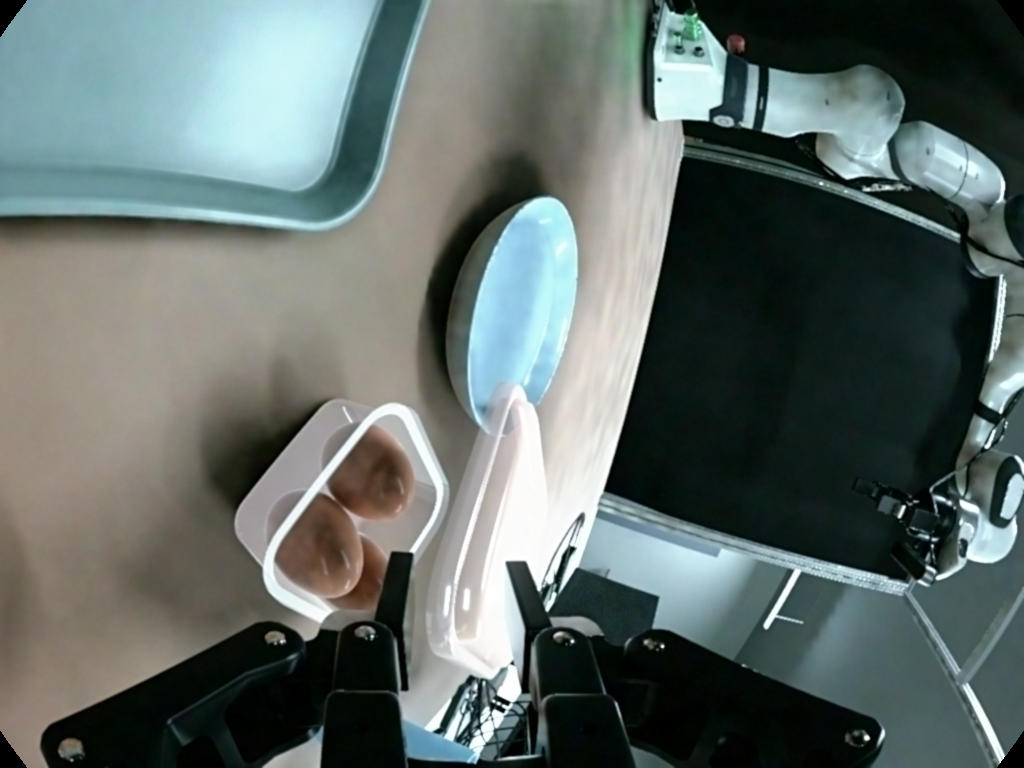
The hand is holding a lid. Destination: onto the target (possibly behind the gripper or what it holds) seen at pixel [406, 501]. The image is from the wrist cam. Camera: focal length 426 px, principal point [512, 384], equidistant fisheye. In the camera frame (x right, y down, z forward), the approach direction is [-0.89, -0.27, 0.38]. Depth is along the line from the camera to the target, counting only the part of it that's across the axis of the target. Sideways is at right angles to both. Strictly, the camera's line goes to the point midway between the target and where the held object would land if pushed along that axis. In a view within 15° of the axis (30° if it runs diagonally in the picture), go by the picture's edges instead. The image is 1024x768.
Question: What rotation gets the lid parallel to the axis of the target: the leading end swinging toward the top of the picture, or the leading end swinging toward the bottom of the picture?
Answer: up
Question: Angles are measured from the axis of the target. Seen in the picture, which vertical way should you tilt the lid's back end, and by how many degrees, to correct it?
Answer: Down, 15°
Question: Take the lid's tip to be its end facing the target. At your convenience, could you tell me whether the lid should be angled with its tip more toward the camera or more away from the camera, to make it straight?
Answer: Away
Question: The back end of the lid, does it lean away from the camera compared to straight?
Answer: Yes
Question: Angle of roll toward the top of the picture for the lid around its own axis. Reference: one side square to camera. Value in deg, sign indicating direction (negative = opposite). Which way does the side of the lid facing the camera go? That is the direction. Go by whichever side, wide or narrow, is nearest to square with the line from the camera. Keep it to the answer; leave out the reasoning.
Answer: +22
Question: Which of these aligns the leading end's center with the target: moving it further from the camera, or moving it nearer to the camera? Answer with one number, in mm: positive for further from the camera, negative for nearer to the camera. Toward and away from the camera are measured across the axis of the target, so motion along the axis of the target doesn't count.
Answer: +2.1
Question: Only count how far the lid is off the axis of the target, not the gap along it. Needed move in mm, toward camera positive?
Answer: -2.1 mm
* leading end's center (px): [493, 543]
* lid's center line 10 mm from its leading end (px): [518, 547]
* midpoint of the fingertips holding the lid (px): [459, 587]
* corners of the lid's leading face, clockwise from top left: [504, 355], [530, 499], [485, 682], [409, 638]
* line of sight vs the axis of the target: 61 deg
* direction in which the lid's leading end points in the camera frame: [-0.97, -0.07, 0.24]
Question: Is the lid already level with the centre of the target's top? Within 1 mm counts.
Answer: no
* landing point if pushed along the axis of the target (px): [403, 500]
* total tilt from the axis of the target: 15 deg
